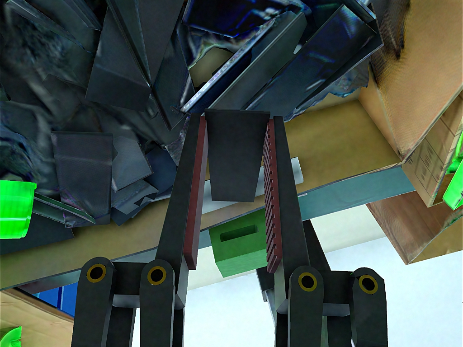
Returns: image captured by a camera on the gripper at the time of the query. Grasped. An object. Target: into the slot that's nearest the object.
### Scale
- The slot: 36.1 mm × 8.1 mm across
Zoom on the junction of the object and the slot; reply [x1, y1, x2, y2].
[130, 70, 320, 260]
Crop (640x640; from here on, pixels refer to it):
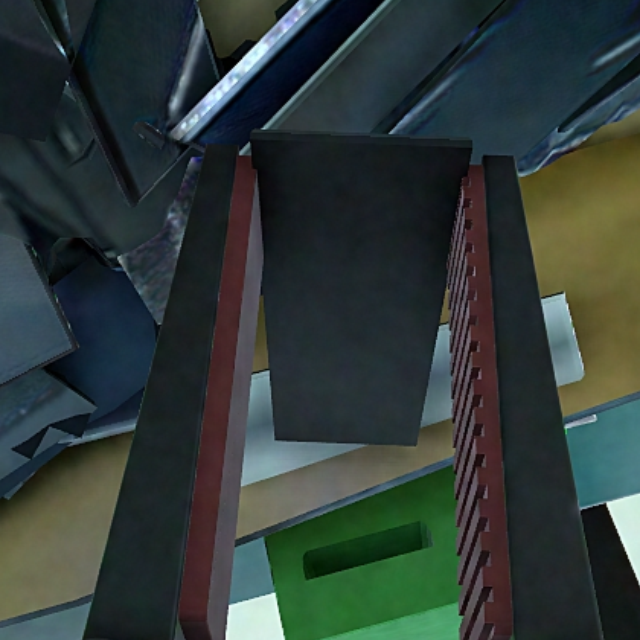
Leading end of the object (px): x=345, y=437
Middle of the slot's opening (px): x=366, y=549
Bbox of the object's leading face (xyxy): [274, 428, 416, 446]
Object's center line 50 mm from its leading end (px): x=352, y=309
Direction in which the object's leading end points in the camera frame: [-0.02, 0.53, 0.85]
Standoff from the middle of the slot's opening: 62.2 mm
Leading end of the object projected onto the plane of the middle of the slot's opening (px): x=368, y=542
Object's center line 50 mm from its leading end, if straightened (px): x=317, y=307
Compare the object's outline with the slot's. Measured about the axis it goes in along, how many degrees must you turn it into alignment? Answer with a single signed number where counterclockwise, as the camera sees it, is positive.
+15 degrees
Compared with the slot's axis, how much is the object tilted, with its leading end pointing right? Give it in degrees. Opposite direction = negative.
-7
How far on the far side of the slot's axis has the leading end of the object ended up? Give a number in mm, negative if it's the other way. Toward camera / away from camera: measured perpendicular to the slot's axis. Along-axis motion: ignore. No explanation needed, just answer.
+1.7
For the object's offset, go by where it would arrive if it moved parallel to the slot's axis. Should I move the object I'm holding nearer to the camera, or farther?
I should move it nearer.
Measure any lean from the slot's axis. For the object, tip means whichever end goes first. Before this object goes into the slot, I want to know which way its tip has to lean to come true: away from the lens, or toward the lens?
Toward the lens
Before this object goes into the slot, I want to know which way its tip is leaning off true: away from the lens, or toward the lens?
Away from the lens
